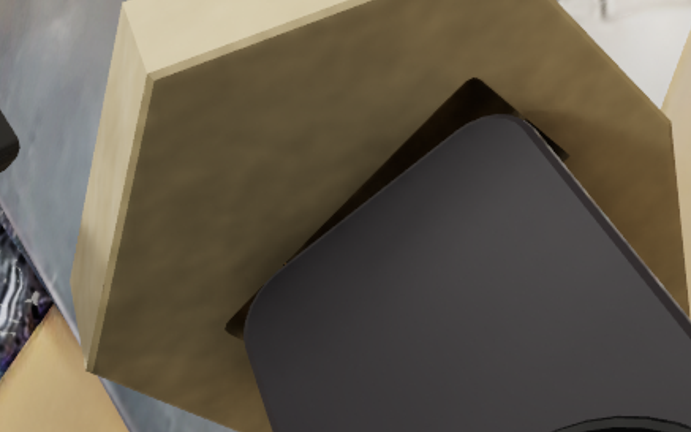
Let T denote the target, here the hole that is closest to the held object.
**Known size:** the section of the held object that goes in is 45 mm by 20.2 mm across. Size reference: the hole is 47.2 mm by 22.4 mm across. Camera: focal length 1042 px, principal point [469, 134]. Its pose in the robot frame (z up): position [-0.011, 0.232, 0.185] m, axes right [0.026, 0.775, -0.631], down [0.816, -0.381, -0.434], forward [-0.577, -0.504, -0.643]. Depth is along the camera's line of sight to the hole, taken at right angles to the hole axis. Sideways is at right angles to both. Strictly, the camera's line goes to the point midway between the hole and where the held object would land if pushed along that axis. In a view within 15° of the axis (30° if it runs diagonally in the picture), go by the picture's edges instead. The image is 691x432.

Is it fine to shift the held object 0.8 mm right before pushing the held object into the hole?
No. That move goes the wrong way. Turn the held object 8.5° counterclockwise, as seen from its tail end. Shift the held object 0.8 mm left. Then guide it straight in.
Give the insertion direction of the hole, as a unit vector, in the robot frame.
[-0.87, -0.49, 0.00]
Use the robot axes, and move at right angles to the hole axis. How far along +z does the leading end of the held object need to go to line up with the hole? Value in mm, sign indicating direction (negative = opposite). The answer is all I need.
-0.2
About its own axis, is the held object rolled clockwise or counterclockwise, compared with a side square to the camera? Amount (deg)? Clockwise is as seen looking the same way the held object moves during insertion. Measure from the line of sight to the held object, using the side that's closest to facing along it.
12.0° counterclockwise
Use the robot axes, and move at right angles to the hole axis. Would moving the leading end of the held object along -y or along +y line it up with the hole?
-y
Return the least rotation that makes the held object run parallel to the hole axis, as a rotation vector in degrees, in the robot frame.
[-1, 1, 1]
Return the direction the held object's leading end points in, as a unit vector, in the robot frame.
[-0.88, -0.48, -0.02]
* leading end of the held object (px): [404, 236]
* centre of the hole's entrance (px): [399, 240]
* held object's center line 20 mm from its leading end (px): [461, 338]
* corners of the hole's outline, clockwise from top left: [474, 71], [570, 155], [334, 386], [218, 330]
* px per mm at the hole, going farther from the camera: 5.4
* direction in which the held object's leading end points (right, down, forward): [-0.38, -0.53, 0.76]
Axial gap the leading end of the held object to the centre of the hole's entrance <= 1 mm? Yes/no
yes
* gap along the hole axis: 0.4 mm
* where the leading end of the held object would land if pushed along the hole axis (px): [403, 234]
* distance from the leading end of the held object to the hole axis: 1.0 mm
